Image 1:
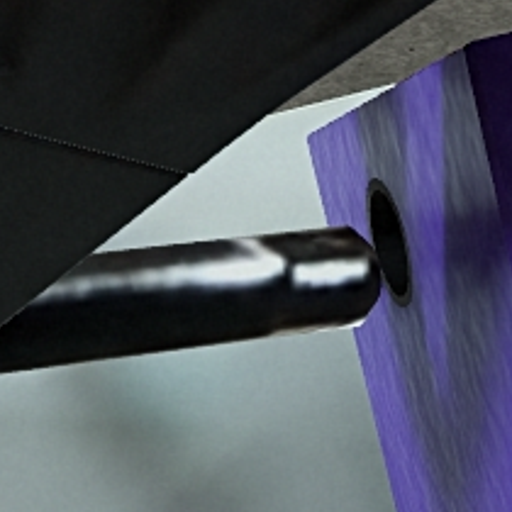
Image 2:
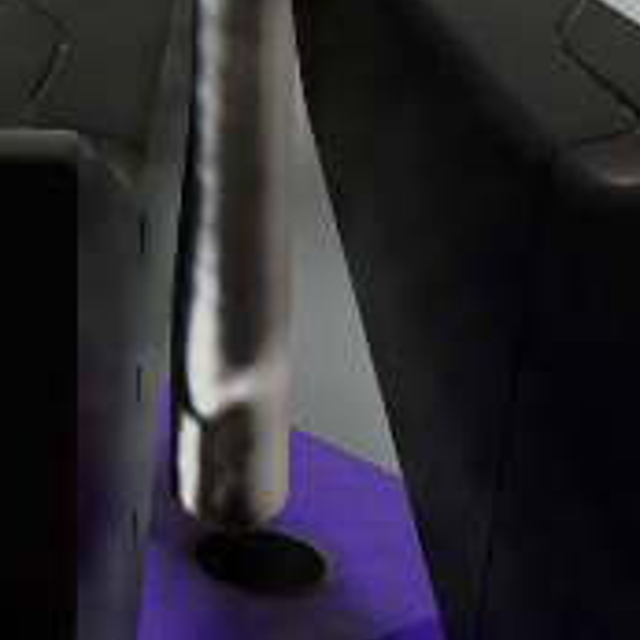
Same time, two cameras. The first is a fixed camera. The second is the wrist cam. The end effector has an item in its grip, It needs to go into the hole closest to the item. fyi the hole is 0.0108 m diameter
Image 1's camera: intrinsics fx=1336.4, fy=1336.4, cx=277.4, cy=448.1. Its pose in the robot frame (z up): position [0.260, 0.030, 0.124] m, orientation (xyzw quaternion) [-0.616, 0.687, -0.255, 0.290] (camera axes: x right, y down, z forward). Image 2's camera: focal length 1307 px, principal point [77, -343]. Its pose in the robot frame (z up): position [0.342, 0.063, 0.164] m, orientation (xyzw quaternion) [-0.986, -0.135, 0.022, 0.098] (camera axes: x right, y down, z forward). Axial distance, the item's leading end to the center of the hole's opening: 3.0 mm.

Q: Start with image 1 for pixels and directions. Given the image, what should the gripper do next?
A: Swing the item's rear end 7° down in the image and 7° away from the camera, pivoting on its leading end. Move the item 2.4 mm up in the image and 1.3 mm away from the camera. Then guide it straight in.
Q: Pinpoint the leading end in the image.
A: [369, 273]
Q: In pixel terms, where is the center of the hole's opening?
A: [388, 243]
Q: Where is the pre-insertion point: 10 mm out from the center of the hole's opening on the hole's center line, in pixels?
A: [293, 268]
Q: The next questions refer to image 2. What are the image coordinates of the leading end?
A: [227, 511]
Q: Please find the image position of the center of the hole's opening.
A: [258, 558]
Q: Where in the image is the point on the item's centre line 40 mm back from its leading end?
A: [234, 26]
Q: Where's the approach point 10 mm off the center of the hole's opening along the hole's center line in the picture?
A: [260, 424]
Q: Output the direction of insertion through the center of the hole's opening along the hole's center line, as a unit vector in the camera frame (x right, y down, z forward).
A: [-0.04, 0.98, -0.20]
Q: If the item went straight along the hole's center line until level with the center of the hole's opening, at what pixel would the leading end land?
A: [226, 550]
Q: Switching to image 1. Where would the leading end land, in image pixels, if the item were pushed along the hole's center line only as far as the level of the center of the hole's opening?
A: [397, 266]
